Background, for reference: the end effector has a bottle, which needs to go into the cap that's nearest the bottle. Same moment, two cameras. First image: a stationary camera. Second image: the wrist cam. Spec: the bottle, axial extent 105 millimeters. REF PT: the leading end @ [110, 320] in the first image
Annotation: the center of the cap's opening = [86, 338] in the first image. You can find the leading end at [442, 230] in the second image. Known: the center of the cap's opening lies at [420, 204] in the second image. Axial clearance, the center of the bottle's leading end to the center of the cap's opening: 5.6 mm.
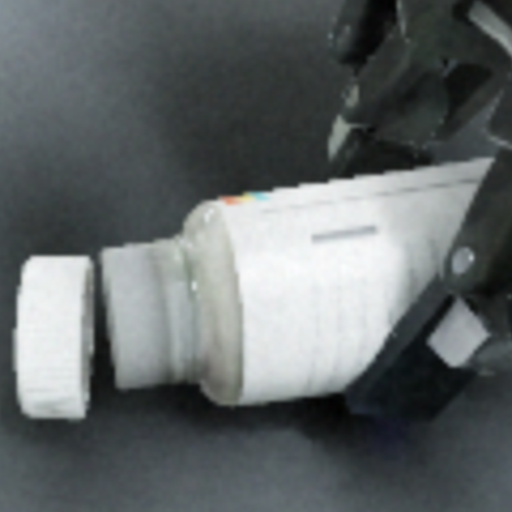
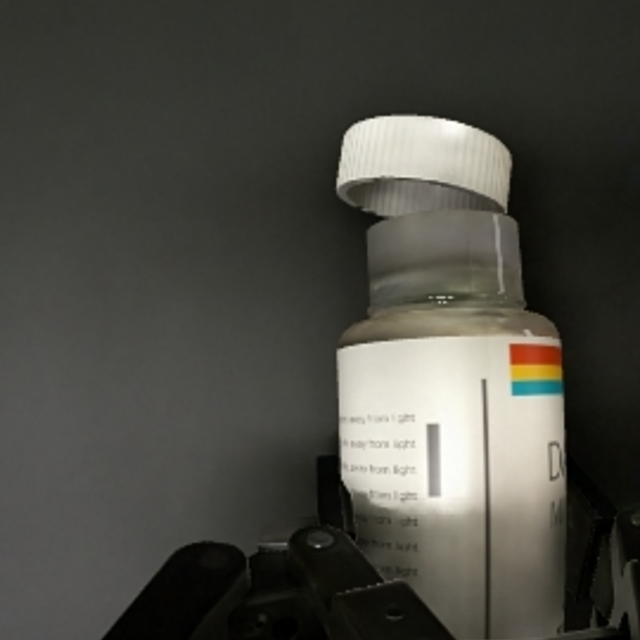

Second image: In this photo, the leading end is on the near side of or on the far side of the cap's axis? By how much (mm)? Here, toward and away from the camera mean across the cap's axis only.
0.2 mm to the near side

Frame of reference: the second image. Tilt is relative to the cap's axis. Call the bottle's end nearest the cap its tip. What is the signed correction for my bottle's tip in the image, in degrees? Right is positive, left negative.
11°

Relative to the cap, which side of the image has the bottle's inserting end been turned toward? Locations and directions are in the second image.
Left

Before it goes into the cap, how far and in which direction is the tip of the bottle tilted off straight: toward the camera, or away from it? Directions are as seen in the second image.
2° away from the camera

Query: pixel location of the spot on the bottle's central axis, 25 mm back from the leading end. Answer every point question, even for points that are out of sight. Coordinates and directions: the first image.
[211, 306]

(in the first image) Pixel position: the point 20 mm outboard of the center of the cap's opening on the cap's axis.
[168, 341]

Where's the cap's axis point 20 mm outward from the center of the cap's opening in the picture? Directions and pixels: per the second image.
[409, 288]

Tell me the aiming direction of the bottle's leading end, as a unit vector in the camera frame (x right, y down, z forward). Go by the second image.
[-0.03, -1.00, 0.08]

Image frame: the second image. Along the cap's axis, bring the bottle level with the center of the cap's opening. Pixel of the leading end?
[444, 207]

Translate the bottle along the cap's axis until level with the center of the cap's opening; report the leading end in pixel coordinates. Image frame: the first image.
[88, 320]

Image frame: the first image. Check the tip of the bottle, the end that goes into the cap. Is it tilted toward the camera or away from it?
Toward the camera

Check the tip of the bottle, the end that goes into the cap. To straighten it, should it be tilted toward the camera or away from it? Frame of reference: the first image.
Away from it
